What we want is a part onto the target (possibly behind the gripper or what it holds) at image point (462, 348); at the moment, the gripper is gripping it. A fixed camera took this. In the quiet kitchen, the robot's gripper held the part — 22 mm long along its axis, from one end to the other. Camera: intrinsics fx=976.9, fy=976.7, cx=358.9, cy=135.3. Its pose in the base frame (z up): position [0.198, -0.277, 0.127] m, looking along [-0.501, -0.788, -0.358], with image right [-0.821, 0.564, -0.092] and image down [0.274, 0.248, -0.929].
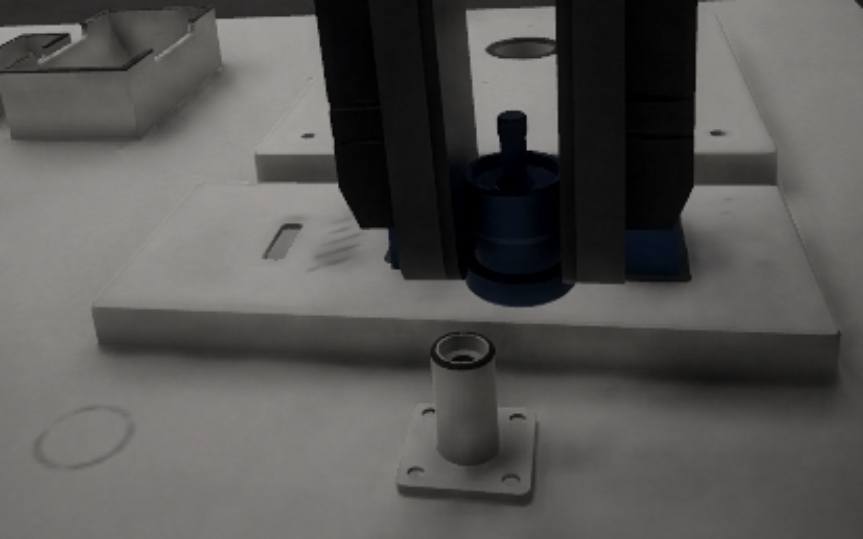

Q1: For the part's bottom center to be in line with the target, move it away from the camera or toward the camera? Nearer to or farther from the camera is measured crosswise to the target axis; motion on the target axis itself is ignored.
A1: away
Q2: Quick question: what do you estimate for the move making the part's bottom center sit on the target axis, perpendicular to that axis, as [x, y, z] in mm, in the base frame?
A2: [4.5, -6.7, 0.0]
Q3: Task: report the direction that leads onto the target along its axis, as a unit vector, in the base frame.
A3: [0.00, 0.00, -1.00]
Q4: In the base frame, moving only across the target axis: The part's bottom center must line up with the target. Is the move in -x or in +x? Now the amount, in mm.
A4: +x, 4.5 mm
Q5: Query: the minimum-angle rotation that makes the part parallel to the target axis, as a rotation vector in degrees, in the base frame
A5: [0, -1, 0]
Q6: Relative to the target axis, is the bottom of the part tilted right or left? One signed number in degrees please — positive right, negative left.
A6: 1
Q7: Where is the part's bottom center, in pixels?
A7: (521, 278)
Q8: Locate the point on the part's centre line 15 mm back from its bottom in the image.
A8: (514, 167)
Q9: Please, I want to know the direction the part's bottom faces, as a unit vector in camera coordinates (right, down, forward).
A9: [0.11, 0.92, 0.37]
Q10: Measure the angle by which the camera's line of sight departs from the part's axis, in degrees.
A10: 59°
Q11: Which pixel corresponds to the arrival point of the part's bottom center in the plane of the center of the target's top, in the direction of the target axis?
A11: (524, 356)
